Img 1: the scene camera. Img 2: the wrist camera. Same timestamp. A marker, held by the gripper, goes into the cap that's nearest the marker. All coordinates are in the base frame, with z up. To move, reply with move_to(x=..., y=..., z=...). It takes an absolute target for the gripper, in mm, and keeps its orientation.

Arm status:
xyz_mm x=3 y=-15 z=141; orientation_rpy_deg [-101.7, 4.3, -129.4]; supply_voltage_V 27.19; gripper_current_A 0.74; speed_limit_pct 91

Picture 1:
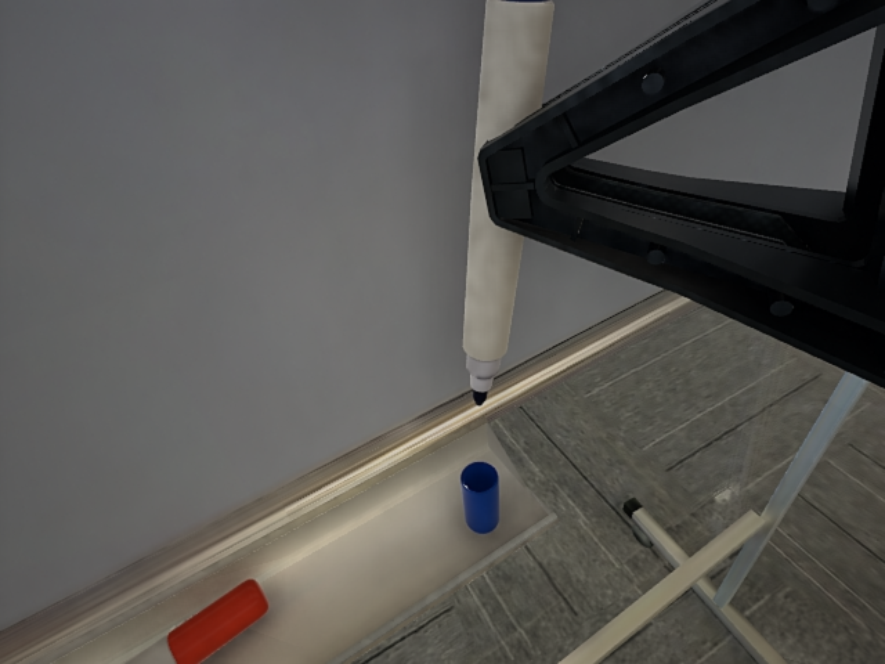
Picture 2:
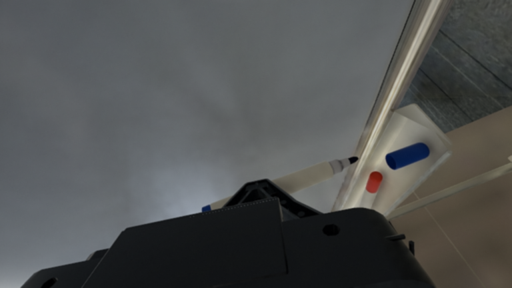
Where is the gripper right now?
x=3 y=-15 z=141
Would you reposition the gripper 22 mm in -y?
move_to(x=3, y=-37, z=141)
